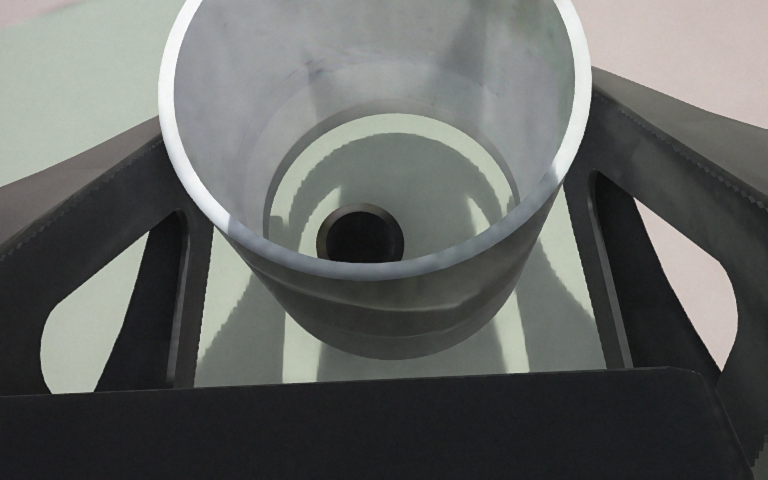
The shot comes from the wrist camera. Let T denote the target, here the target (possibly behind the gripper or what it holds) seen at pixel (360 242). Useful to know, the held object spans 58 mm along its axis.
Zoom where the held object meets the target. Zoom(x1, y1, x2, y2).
zoom(160, 30, 600, 470)
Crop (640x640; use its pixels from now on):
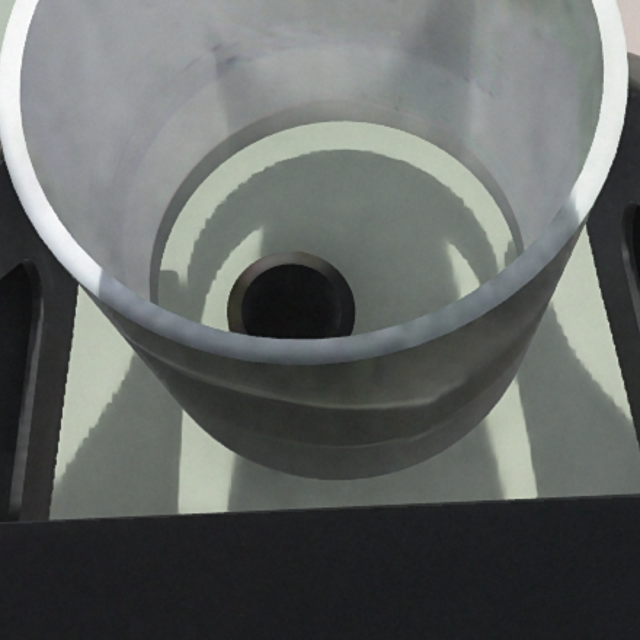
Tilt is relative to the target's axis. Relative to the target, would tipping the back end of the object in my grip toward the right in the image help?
Yes
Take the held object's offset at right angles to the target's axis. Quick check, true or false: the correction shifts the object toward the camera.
True
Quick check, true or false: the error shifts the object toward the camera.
False
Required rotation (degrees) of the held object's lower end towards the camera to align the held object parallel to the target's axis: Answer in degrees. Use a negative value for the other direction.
2
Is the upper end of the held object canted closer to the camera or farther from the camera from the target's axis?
Closer
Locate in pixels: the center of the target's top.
(291, 309)
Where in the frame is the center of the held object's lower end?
(338, 284)
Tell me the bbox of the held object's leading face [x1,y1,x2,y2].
[144, 109, 535, 480]
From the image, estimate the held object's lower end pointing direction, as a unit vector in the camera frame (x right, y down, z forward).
[0.06, 0.31, 0.95]
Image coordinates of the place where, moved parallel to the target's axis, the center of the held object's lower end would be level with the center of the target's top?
(336, 292)
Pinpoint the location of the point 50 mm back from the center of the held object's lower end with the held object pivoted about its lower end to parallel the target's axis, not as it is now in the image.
(367, 96)
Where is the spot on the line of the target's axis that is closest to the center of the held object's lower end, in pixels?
(291, 301)
